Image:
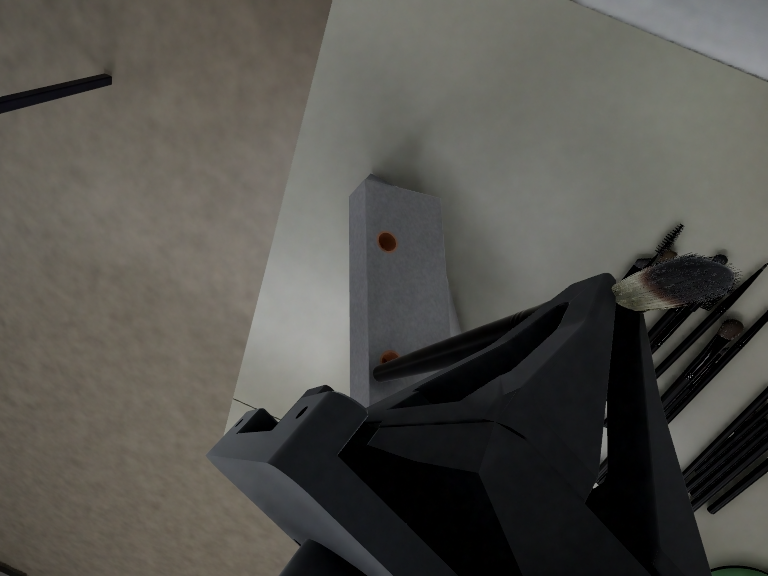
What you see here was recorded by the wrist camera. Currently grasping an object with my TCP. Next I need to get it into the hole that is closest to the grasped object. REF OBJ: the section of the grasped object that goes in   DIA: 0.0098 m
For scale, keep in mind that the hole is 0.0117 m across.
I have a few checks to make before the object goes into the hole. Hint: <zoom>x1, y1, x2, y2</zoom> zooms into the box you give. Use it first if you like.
<zoom>320, 350, 420, 450</zoom>
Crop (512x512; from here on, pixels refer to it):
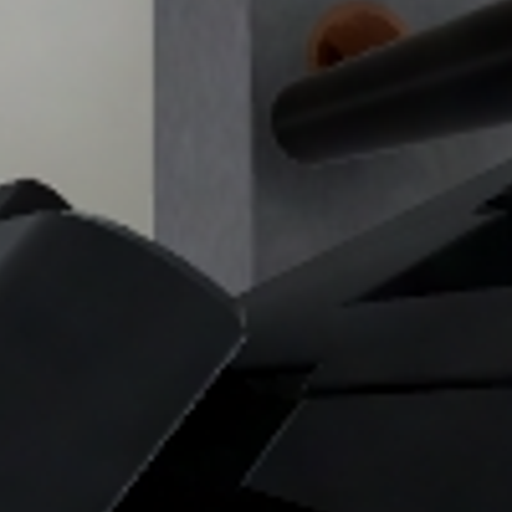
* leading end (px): (305, 123)
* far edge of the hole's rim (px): (409, 50)
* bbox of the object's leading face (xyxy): [265, 79, 344, 168]
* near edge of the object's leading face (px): (268, 136)
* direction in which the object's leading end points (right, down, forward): [-0.45, 0.28, 0.84]
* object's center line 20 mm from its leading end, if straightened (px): (399, 91)
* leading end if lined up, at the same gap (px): (372, 63)
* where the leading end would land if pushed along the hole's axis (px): (298, 125)

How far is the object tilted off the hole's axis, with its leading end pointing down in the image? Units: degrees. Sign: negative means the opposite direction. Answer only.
-1

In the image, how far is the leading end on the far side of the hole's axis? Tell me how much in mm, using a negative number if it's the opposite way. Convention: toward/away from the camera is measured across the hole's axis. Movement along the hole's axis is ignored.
-10.1

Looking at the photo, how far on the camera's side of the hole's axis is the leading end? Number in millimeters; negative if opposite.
10.1

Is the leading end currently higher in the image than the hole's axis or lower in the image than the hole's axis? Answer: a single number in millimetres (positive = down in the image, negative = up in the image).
3.6

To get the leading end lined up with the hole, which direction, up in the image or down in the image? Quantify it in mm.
3.6 mm up
